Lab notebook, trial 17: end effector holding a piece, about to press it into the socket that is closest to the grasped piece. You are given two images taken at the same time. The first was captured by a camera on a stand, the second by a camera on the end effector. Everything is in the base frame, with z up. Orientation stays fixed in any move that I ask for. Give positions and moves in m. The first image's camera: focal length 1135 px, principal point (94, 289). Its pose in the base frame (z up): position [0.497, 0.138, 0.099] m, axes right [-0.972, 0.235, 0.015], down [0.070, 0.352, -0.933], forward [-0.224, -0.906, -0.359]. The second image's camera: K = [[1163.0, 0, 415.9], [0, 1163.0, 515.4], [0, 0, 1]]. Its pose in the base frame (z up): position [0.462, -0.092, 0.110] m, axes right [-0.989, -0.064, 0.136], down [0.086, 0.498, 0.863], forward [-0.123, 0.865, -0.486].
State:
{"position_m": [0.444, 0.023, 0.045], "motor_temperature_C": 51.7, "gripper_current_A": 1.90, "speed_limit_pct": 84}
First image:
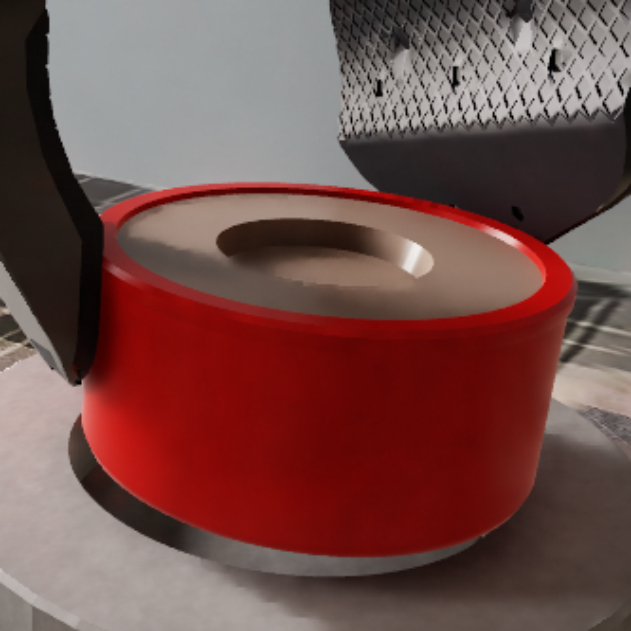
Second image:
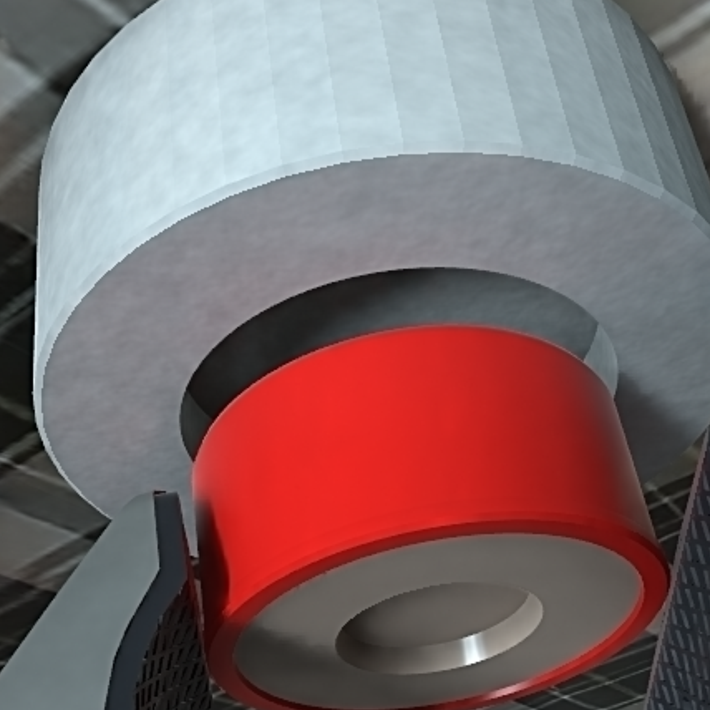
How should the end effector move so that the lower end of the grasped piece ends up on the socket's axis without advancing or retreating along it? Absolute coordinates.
[0.444, 0.019, 0.045]
